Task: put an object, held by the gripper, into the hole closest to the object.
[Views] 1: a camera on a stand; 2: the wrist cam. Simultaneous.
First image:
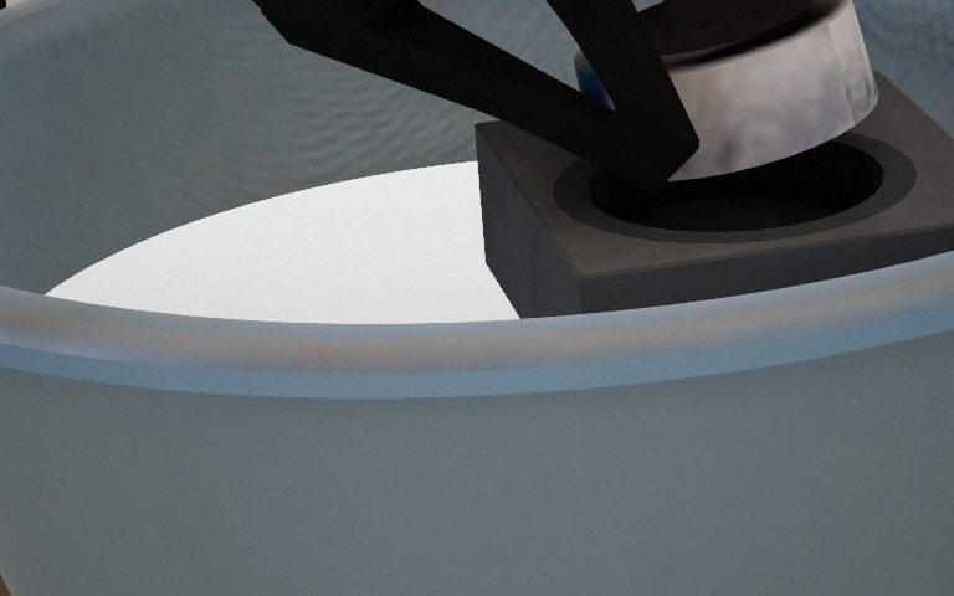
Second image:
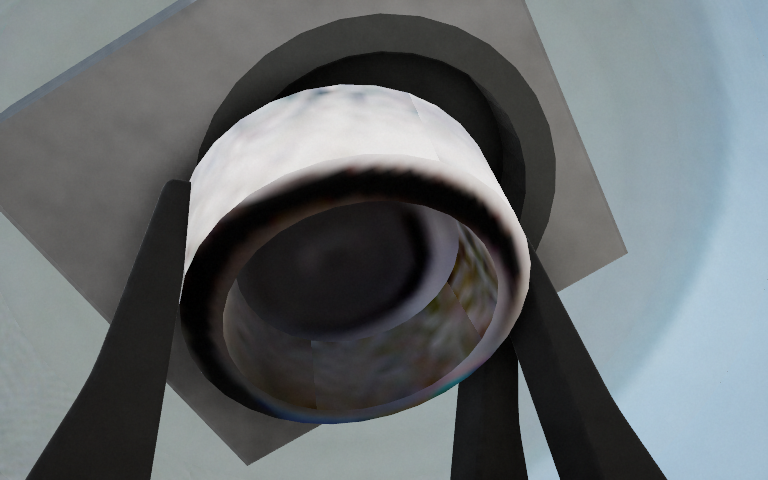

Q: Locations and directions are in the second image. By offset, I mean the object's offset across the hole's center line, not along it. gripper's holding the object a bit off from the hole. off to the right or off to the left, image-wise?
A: to the left

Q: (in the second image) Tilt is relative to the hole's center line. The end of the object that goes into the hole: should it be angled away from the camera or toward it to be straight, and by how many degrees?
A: Away from the camera, 10°

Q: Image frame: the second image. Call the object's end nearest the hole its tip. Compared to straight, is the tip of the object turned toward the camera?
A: Yes

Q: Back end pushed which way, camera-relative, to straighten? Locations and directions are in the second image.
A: Toward the camera.
